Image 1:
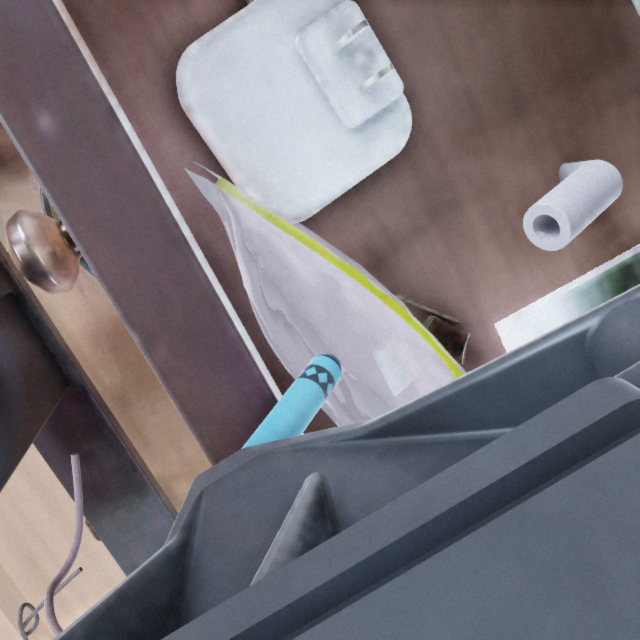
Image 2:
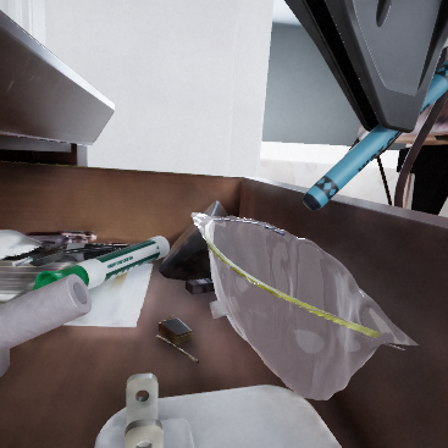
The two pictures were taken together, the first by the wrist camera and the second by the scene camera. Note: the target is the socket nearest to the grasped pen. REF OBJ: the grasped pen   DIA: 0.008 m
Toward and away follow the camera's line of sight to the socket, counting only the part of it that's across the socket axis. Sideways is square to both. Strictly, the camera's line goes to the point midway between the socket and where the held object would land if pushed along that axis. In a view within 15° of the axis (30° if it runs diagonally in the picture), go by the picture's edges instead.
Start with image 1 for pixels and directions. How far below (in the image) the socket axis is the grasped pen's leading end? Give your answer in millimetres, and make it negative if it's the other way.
-9.1

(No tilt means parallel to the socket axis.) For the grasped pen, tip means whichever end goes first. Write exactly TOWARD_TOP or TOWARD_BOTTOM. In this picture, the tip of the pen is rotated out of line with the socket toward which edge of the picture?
TOWARD_TOP

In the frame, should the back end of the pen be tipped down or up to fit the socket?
up

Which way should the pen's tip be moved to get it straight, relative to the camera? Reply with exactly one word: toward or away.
toward

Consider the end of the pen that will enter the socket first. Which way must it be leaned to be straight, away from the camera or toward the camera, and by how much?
Toward the camera, 15°
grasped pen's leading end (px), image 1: (331, 362)
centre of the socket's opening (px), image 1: (546, 228)
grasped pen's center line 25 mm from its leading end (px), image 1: (278, 432)
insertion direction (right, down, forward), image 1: [0.69, -0.51, 0.52]
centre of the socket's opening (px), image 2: (80, 293)
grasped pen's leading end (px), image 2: (306, 206)
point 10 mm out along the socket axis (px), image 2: (105, 282)
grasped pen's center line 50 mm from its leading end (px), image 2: (406, 113)
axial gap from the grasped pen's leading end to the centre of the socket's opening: 88.6 mm
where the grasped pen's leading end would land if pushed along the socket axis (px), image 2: (76, 309)
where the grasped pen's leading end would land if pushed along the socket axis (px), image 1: (528, 203)

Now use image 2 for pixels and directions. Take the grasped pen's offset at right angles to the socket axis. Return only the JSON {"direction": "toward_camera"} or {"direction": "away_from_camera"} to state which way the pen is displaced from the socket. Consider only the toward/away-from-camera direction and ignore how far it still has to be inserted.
{"direction": "toward_camera"}

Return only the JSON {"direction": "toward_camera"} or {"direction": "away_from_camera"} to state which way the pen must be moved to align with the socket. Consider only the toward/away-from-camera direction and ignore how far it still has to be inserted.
{"direction": "away_from_camera"}
